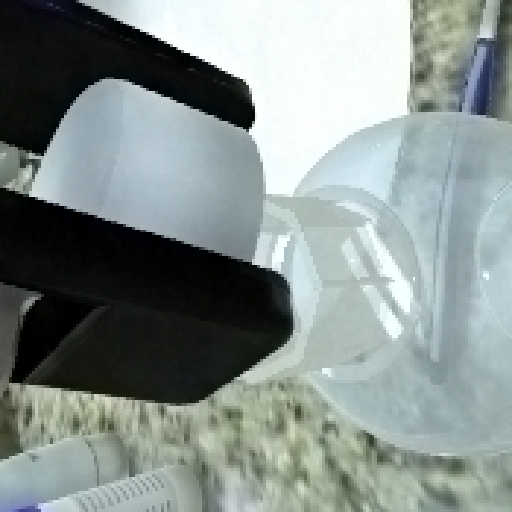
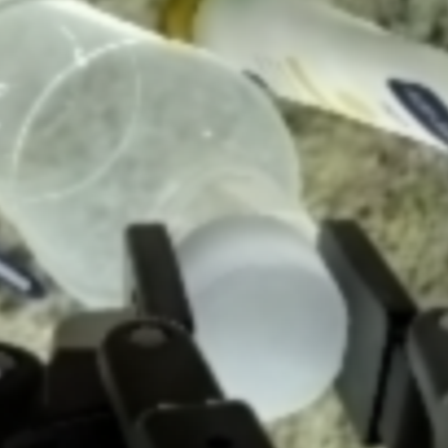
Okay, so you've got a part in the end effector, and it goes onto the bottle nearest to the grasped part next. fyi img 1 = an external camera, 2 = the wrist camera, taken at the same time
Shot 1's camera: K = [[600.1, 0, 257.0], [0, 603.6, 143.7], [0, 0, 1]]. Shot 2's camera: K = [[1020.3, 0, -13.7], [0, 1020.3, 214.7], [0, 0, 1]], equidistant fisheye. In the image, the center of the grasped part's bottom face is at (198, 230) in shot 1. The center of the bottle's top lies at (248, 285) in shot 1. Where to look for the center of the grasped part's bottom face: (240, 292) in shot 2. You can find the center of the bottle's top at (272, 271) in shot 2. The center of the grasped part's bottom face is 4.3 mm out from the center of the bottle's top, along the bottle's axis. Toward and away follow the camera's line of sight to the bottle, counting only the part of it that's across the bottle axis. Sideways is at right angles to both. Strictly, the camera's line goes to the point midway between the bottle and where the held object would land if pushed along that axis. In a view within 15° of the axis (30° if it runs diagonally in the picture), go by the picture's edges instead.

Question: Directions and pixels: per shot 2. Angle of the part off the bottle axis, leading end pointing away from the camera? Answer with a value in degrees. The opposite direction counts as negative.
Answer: 11

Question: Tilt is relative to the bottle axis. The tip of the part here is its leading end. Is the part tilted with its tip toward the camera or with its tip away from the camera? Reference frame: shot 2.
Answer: It's tilted 11° with its tip away from the camera.

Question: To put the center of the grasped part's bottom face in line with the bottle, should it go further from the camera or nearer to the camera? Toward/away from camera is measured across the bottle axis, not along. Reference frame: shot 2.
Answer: further

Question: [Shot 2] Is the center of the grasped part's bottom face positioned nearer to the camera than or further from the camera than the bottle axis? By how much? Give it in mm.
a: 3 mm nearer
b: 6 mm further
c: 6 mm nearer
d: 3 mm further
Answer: c

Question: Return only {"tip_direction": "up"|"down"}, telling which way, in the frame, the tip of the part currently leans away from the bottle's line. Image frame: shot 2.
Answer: {"tip_direction": "up"}

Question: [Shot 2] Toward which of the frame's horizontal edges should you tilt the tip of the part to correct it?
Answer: Toward the bottom edge

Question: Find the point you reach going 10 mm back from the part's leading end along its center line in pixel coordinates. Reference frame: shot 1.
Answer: (129, 209)

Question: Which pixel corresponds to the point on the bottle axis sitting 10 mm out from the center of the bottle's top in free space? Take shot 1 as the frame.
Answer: (186, 288)

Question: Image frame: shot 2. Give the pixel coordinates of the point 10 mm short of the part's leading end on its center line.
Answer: (252, 320)

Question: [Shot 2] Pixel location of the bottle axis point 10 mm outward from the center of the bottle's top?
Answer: (301, 294)

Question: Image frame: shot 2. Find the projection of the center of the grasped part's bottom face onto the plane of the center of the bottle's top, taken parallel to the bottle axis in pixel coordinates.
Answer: (229, 282)

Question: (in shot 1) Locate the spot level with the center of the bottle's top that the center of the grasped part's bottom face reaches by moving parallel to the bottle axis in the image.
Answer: (222, 231)
